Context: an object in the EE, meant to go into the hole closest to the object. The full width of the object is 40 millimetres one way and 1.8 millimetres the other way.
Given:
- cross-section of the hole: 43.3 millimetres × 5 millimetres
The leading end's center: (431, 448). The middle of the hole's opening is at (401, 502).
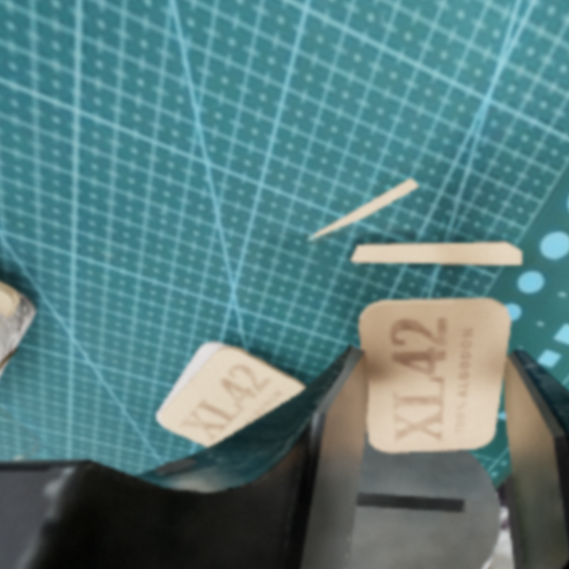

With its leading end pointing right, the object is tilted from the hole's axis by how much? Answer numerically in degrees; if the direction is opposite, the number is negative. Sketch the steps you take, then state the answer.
Leading end at (431, 448)
50 mm back along its center line: (435, 328)
If it were straight, that would be at (457, 330)
The difference has a component of 21.5 px left
At about 3.76 px/mm, that's 21.5 / 3.76 = 5.7 mm
Its back end leans asin(5.7 / 50) = 7° that way, so its leading end points right
So: +7
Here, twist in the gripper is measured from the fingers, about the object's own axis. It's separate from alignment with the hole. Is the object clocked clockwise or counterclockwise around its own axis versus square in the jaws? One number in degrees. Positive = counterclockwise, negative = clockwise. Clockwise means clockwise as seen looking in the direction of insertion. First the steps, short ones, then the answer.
Across its leading end, its midline runs from (379, 450) to (482, 446)
Square in the fingers, that would run from (379, 448) to (483, 449)
So it's rolled about 4° counterclockwise
So: +4
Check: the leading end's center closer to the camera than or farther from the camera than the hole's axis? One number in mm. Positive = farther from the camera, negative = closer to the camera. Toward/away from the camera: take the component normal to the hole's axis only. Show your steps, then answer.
Leading end at (431, 448), hole at (401, 502)
Gap along the axis ≈ 16.6 mm
Pushed straight in, it lands at (425, 478)
Its miss has a component of 27.5 px farther from the camera
Scale that way ≈ 2.51 px/mm
Offset = 27.5 / 2.51 = 11.0 mm
So: +11.0
